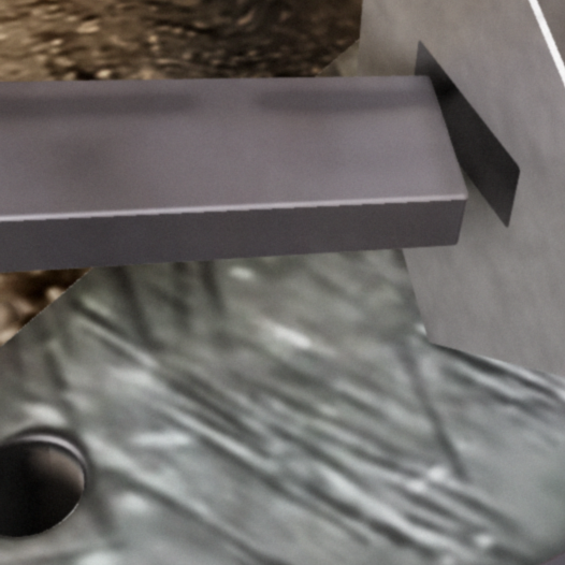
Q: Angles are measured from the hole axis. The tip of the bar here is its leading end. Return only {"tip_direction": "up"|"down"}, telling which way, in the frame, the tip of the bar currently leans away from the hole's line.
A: {"tip_direction": "down"}

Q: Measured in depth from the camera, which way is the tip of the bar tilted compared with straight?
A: Toward the camera

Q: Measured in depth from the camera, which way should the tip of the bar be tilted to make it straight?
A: Away from the camera

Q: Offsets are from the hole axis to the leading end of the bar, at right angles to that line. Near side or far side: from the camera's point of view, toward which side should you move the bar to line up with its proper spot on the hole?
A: Far side

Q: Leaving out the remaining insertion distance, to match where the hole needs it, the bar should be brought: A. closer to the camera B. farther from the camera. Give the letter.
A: B

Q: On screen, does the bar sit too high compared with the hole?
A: No
